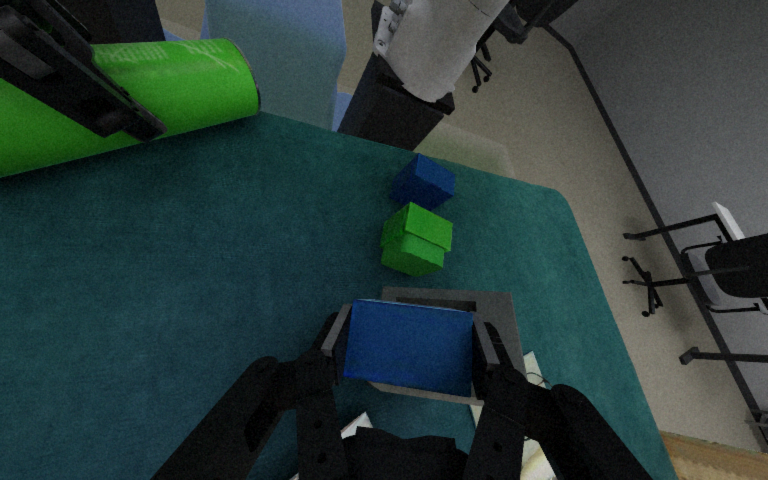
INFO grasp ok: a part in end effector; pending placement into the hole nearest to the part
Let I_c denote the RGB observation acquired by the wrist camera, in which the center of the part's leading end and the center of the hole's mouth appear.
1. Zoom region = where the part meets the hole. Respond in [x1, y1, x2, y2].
[260, 140, 530, 410]
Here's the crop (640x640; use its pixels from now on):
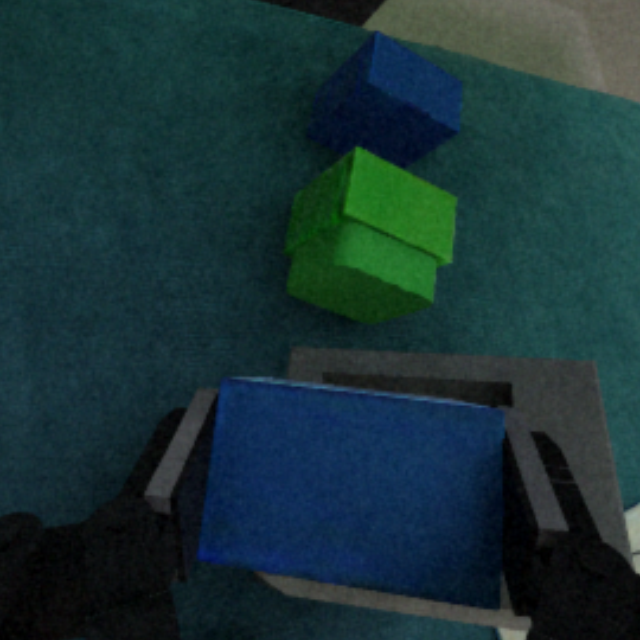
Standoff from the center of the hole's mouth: 14.0 mm

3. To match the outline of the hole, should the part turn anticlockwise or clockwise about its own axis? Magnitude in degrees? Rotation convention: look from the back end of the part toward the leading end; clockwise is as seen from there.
2° anticlockwise
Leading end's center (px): x=349, y=448
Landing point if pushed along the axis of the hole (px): x=353, y=462
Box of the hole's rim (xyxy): [305, 371, 523, 515]

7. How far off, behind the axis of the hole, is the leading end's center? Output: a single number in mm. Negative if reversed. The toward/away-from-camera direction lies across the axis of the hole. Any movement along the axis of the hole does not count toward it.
-5.7
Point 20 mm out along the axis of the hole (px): x=409, y=413
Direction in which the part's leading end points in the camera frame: [0.10, 0.24, 0.97]
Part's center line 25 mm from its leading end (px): x=348, y=459
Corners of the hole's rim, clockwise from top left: x=320, y=371, x=511, y=382, x=523, y=515, x=305, y=491
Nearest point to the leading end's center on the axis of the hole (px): x=410, y=420

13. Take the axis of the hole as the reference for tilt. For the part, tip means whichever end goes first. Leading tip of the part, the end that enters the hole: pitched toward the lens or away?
Away
